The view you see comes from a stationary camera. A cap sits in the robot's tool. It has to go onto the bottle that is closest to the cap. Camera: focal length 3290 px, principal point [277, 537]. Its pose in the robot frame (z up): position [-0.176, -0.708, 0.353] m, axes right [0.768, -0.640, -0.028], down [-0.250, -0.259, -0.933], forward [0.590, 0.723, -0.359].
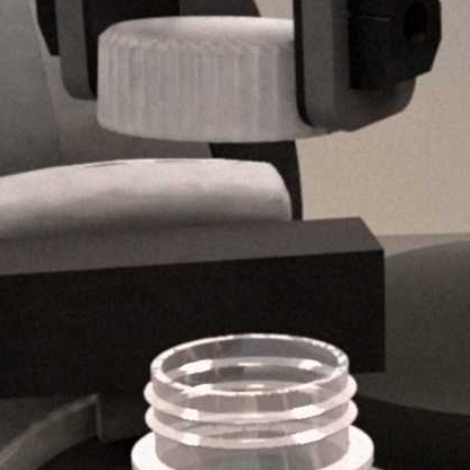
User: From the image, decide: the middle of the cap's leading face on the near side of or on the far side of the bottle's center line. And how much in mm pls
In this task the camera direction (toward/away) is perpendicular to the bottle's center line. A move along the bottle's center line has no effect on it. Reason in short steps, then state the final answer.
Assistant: Bottom at [222, 124], bottle at [249, 363]
Gap along the axis ≈ 38.8 mm
Pushed straight on, it lands at [230, 373]
Its miss has a component of 9.2 px to the near side
Scale that way ≈ 2.03 px/mm
Offset = 9.2 / 2.03 = 4.5 mm
So: near side, 4.5 mm

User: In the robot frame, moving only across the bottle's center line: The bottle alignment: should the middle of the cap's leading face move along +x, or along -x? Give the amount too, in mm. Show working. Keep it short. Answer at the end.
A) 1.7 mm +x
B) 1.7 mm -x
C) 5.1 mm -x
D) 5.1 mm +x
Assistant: Move right ≈ 2.9 mm, along [0.78, -0.62, 0.00]
Move to the far side ≈ 4.5 mm, along [0.62, 0.78, 0.00]
x: 2.9 × 0.78 + 4.5 × 0.62 = 5.1 mm
So: D

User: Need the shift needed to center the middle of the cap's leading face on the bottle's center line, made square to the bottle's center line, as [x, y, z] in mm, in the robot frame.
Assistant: [5.1, 1.7, 0.0]

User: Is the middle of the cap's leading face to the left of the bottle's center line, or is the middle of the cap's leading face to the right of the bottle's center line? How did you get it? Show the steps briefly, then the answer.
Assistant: Bottom at [222, 124], bottle at [249, 363]
Gap along the axis ≈ 38.8 mm
Pushed straight on, it lands at [230, 373]
Its miss has a component of 19.2 px left
Scale that way ≈ 6.54 px/mm
Offset = 19.2 / 6.54 = 2.9 mm
So: left

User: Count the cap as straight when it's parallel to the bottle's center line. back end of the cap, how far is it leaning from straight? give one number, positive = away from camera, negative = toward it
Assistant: +6°

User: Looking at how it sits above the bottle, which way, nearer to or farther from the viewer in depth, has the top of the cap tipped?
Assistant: Away from the viewer

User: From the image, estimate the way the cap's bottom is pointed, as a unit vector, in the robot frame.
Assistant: [-0.10, -0.05, -0.99]

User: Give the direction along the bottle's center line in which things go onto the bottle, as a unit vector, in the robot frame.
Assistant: [0.00, 0.00, -1.00]
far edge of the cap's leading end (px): [221, 107]
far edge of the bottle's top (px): [248, 334]
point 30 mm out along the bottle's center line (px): [243, 173]
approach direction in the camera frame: [0.03, 0.93, 0.36]
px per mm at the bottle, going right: 6.5
